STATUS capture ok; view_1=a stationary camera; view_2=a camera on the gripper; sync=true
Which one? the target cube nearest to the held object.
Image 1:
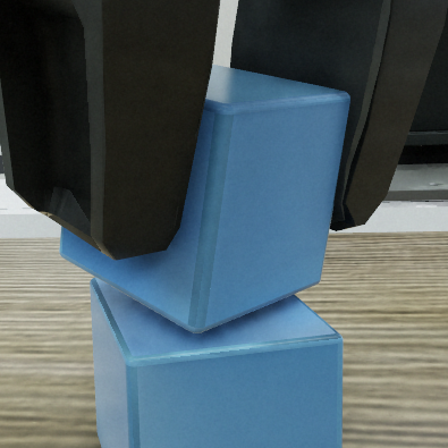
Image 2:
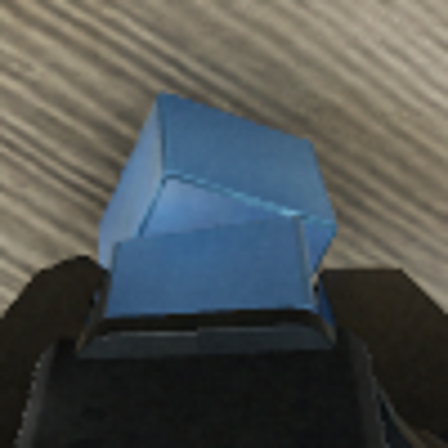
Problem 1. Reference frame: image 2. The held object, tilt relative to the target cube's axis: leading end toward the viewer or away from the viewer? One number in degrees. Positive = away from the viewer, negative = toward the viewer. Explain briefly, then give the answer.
Leading end at (220, 307)
10 mm back along its center line: (220, 339)
If it were straight, that would be at (225, 346)
The difference has a component of 7.3 px toward the viewer
At about 5.24 px/mm, that's 7.3 / 5.24 = 1.4 mm
Its rear end leans asin(1.4 / 10) = 8° that way, so its leading end points away from the viewer
=> 8
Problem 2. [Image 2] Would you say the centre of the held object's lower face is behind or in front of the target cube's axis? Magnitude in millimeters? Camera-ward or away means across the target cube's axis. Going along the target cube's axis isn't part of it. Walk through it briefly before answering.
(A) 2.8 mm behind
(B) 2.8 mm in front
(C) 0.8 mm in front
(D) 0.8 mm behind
Image 2: leading end at (220, 307), target cube at (216, 277)
Image 1: leading end at (187, 271), target cube at (202, 302)
Let g be the gap along the axis, d the offset away from image 2's camera, and s the offset to the right in image 2
s ≈ 0.0 mm
In image 2 it looks 4.7 mm out along the axis: 0.57 g + 0.82 d = 4.7
In image 1 it looks 4.6 mm out along the axis: 0.92 g + 0.27 d - 0.29 s = 4.6
Solving: g = 4.2 mm, d = 2.8 mm
=> A
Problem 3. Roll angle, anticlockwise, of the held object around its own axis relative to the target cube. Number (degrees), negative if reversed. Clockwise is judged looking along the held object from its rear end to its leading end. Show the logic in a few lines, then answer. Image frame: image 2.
Across its leading end, its midline runs from (128, 319) to (313, 292)
Matched to the target cube, that would run from (132, 274) to (305, 337)
So it's rolled about 32° anticlockwise
=> 32
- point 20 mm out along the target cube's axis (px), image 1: (199, 172)
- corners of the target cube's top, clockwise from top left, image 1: (87, 276), (258, 259), (349, 335), (125, 361)
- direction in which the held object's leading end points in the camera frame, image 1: [-0.08, 0.97, 0.23]
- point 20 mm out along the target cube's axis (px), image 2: (226, 355)
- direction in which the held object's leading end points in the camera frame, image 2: [0.10, -0.27, 0.96]
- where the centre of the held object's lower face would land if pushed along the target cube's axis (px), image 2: (218, 291)
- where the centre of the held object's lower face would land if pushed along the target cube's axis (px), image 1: (188, 296)
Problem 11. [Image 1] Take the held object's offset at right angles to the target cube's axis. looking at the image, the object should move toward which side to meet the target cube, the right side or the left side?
the right side
